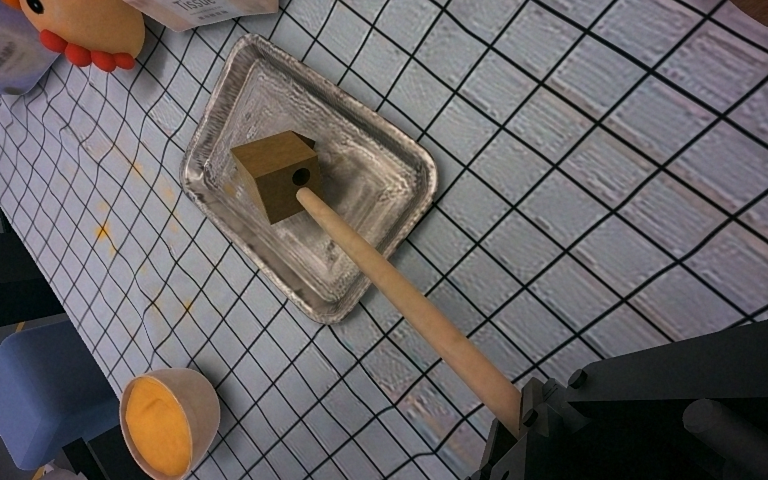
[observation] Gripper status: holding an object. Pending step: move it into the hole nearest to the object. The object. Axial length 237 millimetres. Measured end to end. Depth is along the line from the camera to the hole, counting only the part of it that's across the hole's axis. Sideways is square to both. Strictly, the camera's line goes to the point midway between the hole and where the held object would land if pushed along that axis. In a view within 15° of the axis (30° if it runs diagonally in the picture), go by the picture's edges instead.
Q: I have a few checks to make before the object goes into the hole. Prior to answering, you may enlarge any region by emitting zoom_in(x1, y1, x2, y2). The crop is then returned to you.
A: zoom_in(250, 140, 350, 240)
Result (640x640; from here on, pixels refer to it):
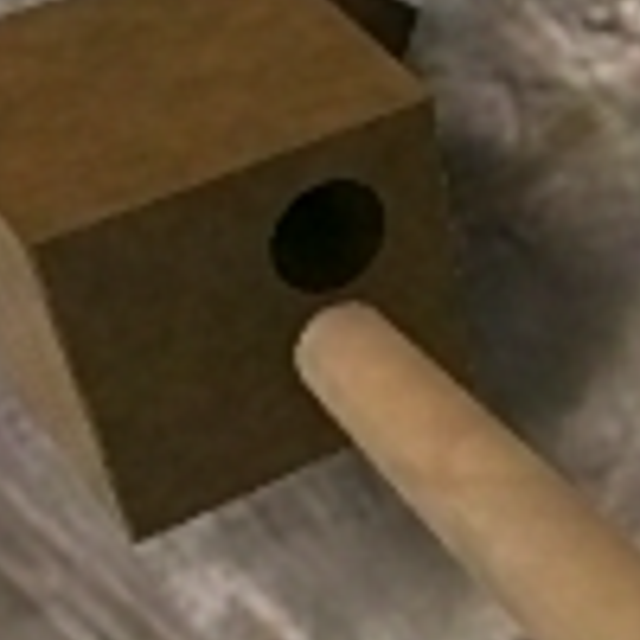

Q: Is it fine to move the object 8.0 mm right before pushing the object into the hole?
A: No. Tilt the object's back end 7° farther from the camera, pivoting on its leading end. Then make that move, and push it straight in.

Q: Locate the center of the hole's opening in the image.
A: (330, 237)

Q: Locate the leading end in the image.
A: (339, 345)

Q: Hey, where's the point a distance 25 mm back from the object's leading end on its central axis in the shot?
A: (441, 450)

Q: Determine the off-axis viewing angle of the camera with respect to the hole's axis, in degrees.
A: 42

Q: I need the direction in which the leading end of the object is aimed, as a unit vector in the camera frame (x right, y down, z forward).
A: [-0.60, -0.55, 0.58]

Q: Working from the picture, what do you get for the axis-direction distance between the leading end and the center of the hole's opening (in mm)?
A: 14.0

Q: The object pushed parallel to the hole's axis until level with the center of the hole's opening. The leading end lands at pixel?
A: (281, 283)
